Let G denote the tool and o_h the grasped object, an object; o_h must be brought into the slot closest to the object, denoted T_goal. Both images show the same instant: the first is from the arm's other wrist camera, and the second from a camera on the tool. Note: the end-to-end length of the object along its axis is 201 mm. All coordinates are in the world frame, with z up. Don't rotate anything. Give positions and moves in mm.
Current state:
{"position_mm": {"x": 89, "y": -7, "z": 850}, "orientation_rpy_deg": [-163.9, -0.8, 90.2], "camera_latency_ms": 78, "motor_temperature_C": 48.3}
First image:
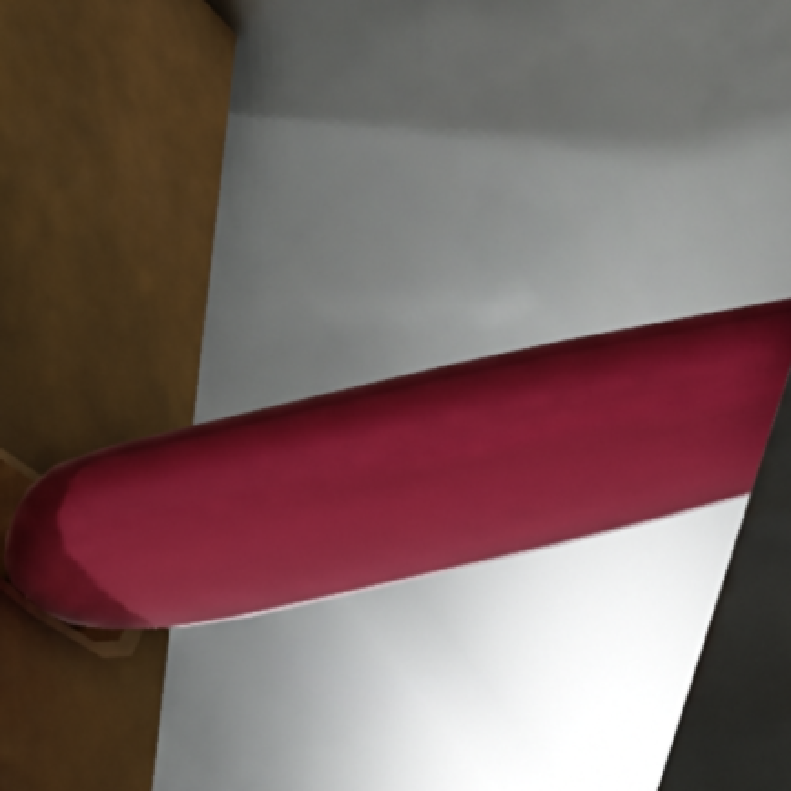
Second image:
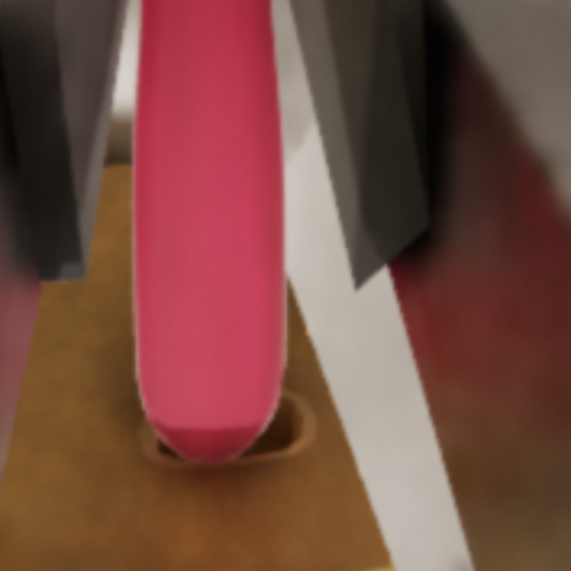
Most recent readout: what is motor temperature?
48.3 C

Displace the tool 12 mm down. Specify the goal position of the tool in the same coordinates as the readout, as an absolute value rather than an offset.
{"x": 89, "y": -7, "z": 838}
